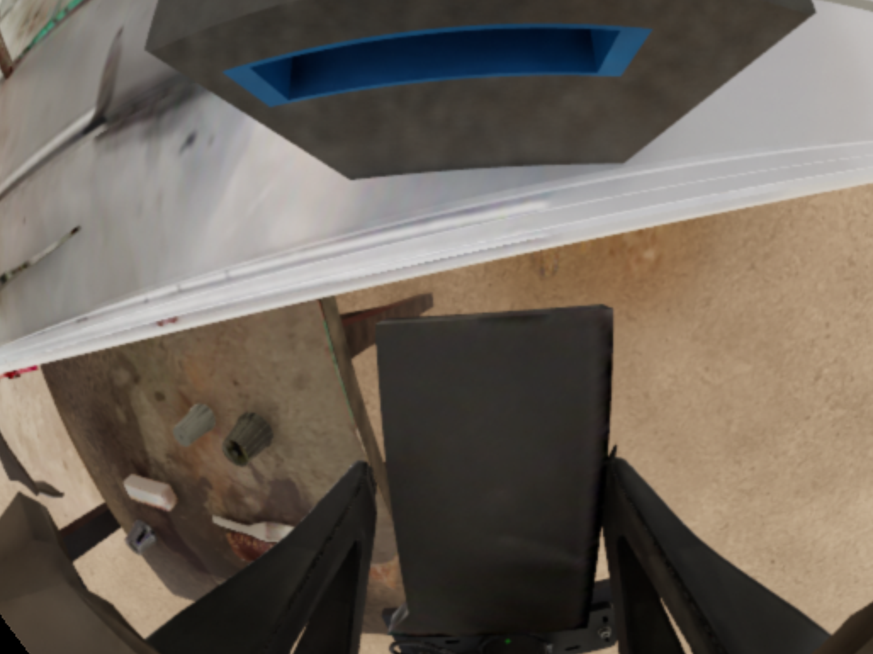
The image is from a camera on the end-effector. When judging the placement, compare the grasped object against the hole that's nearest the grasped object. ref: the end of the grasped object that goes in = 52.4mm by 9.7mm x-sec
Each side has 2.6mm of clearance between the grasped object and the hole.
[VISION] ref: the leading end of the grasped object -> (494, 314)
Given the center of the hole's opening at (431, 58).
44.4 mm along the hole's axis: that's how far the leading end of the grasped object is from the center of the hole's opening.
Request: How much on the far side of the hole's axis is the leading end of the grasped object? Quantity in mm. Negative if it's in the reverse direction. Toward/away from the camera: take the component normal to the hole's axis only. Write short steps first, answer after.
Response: Leading end at (494, 314), hole at (431, 58)
Gap along the axis ≈ 44.4 mm
Pushed straight in, it lands at (482, 121)
Its miss has a component of 64.1 px further from the camera
Scale that way ≈ 2.05 px/mm
Offset = 64.1 / 2.05 = 31.3 mm
Answer: +31.3
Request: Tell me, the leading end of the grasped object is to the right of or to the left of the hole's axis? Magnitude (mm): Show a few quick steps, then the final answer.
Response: Leading end at (494, 314), hole at (431, 58)
Gap along the axis ≈ 44.4 mm
Pushed straight in, it lands at (482, 121)
Its miss has a component of 46.3 px to the right
Scale that way ≈ 5.13 px/mm
Offset = 46.3 / 5.13 = 9.0 mm
Answer: 9.0 mm right
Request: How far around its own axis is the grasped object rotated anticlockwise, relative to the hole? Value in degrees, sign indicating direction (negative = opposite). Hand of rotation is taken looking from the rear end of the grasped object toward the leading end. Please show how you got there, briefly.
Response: Across its leading end, its midline runs from (380, 321) to (607, 306)
Matched to the hole, that would run from (380, 321) to (607, 306)
So it's rolled about 0°
Answer: 0
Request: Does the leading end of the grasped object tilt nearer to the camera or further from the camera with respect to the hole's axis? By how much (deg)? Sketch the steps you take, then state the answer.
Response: If it were straight, the grasped object would be seen about 96° from end-on
It's seen about 97° from end-on
Its rear end leans 97 - 96 = 1° further from the camera, so its leading end points nearer to the camera
Answer: 1 deg nearer
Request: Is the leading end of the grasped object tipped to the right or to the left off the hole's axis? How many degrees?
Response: 0 deg
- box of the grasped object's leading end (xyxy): [374, 304, 613, 324]
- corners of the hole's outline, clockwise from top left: (249, 67), (620, 30), (597, 72), (288, 100)
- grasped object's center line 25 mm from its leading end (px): (501, 419)
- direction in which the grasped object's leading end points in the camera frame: [-0.07, -1.00, -0.03]
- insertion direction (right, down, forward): [-0.06, -1.00, -0.01]
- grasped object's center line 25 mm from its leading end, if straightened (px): (500, 420)
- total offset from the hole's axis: 32.5 mm
